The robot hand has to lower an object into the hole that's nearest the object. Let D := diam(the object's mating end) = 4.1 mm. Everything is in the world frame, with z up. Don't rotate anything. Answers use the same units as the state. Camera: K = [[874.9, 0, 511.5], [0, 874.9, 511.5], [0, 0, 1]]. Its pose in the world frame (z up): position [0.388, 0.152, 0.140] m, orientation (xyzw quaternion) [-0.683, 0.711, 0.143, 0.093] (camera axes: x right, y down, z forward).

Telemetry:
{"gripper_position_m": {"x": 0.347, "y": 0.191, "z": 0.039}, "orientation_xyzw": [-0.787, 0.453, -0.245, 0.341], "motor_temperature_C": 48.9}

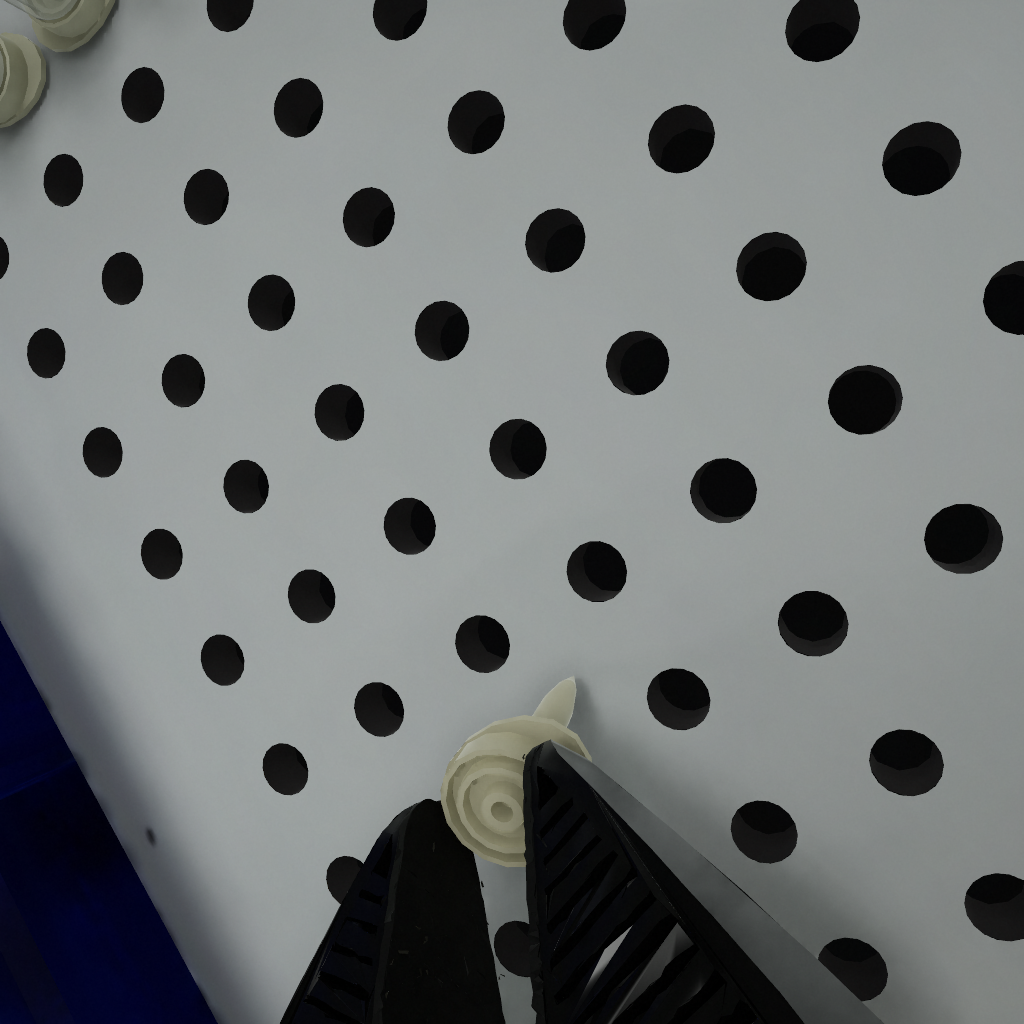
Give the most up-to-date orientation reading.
[-0.787, 0.453, -0.245, 0.341]
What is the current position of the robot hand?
{"x": 0.347, "y": 0.191, "z": 0.039}
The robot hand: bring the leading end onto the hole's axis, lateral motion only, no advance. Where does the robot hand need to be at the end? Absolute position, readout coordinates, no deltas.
{"x": 0.364, "y": 0.187, "z": 0.039}
